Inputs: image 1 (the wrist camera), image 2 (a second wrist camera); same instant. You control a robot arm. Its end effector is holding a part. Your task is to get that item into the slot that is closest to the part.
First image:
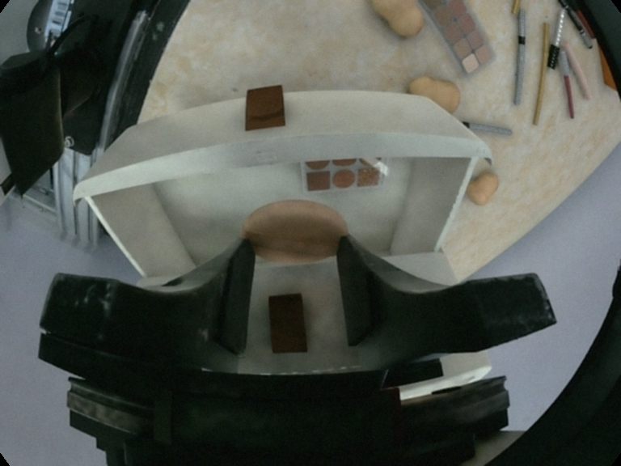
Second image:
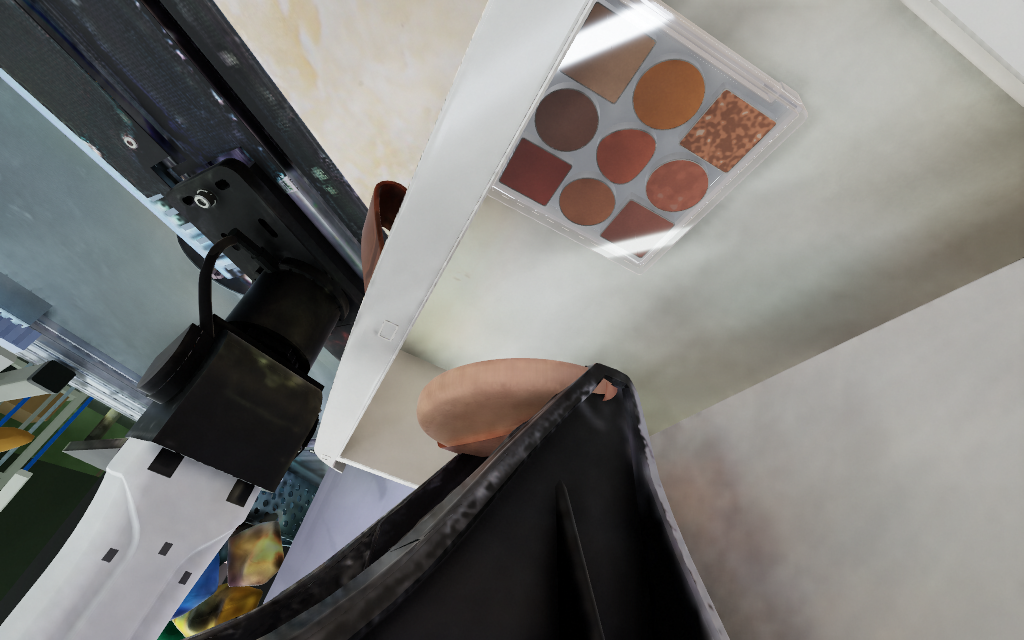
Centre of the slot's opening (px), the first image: (278, 225)
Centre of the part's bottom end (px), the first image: (295, 229)
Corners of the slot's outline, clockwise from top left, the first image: (89, 196), (471, 157), (433, 250), (146, 275)
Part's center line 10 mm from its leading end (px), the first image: (295, 245)
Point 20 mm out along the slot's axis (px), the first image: (278, 251)
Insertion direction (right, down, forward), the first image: [-0.09, -0.73, 0.68]
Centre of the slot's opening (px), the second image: (532, 392)
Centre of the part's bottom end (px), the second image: (525, 401)
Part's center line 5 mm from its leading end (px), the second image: (524, 418)
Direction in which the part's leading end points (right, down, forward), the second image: [0.02, -0.84, 0.54]
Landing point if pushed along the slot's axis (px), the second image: (531, 371)
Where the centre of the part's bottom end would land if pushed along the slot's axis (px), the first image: (294, 216)
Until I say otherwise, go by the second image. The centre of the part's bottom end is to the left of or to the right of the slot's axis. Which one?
Left
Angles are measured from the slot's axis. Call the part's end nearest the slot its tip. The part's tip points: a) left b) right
a
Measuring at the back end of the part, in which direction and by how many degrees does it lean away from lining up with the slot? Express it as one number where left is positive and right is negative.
-10°
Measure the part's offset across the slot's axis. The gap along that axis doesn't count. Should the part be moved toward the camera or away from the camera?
away from the camera
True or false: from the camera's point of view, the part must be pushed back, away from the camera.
True
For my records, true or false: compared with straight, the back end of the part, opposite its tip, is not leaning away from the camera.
False
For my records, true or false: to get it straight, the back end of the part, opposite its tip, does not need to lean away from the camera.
True
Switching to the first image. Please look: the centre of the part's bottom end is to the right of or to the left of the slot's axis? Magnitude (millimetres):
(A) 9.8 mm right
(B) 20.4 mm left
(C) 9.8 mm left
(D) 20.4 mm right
A
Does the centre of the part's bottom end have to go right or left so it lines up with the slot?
Left
